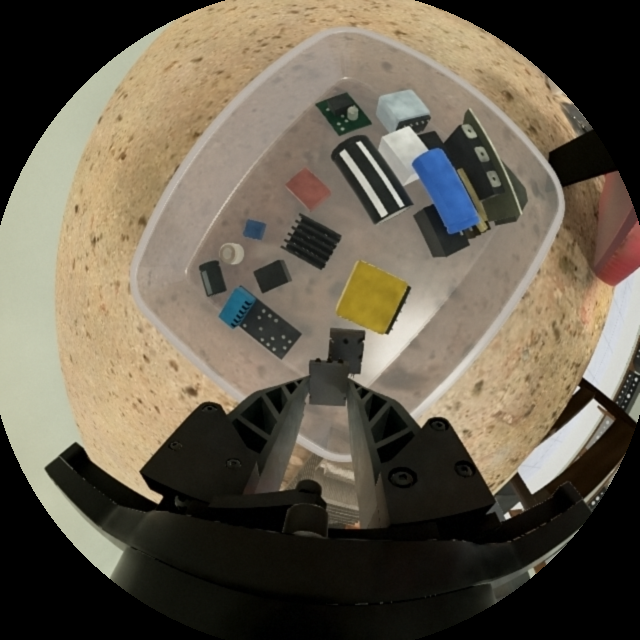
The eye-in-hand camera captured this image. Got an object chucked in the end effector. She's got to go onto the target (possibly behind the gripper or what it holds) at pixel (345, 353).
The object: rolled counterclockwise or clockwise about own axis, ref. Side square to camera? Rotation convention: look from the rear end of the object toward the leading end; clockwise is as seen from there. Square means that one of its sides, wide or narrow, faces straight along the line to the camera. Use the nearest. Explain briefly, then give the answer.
Across its leading end, its midline runs from x=310, y=380 to x=347, y=382
Square to the camera, that would run from x=310, y=379 to x=347, y=383
So it's rolled about 2° counterclockwise
Answer: counterclockwise
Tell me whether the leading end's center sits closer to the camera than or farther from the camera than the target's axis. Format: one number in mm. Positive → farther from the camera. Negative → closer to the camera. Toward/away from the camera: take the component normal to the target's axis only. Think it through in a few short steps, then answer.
Leading end at x=328, y=381, target at x=345, y=353
Gap along the axis ≈ 13.1 mm
Pushed straight on, it lands at x=330, y=370
Its miss has a component of 18.4 px farther from the camera
Scale that way ≈ 1.61 px/mm
Offset = 18.4 / 1.61 = 11.4 mm
Answer: 11.4
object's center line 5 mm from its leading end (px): x=328, y=386
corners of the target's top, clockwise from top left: x=329, y=329, x=366, y=332, x=360, y=374, x=326, y=372
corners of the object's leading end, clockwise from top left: x=310, y=359, x=349, y=361, x=345, y=401, x=310, y=399
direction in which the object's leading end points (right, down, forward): [0.09, -0.32, 0.94]
